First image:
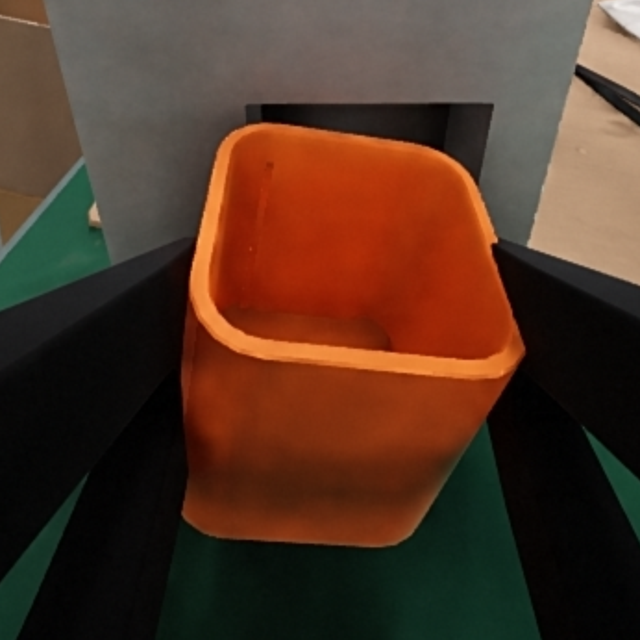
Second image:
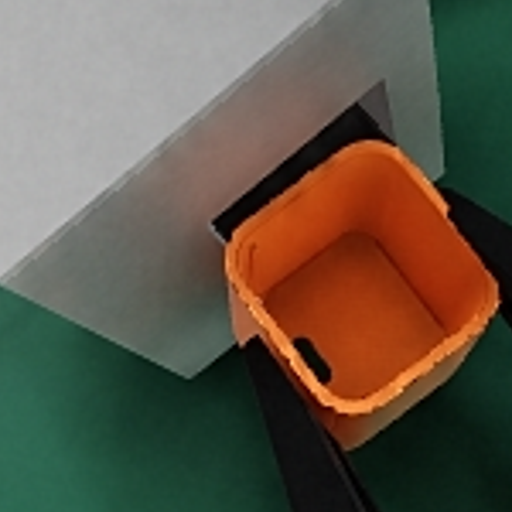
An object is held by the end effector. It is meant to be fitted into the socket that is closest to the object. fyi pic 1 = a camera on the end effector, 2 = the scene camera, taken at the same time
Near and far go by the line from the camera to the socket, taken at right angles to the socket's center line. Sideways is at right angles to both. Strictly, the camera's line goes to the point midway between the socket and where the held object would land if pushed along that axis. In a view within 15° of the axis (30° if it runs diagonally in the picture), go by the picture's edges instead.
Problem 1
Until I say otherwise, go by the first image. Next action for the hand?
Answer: Turn the object 11 degrees anticlockwise, as seen from its tail end. Move the object 6.4 mm to the right and 1.4 mm nearer to the camera. Then guide it straight in.
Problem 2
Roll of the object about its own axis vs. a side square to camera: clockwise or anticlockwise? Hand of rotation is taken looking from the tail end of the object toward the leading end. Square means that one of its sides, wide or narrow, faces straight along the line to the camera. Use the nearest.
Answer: Clockwise
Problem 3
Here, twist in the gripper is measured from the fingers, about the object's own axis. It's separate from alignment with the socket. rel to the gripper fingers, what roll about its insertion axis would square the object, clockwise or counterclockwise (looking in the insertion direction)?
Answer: counterclockwise
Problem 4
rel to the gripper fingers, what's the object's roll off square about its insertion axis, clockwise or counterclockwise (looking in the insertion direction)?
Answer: clockwise
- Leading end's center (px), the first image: (321, 228)
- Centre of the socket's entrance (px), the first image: (364, 206)
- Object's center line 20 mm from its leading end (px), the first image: (326, 356)
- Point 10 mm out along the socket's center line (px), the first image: (370, 260)
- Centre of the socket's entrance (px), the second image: (311, 184)
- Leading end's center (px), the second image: (291, 224)
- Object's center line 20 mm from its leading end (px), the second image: (371, 327)
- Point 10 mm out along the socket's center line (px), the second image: (352, 235)
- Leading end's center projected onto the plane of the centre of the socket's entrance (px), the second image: (282, 213)
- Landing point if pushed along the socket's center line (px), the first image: (321, 216)
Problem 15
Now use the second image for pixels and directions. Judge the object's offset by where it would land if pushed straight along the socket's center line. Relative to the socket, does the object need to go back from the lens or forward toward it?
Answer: Forward toward the lens, 1.6 mm.
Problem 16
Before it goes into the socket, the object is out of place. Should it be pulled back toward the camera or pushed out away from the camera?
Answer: Pulled back
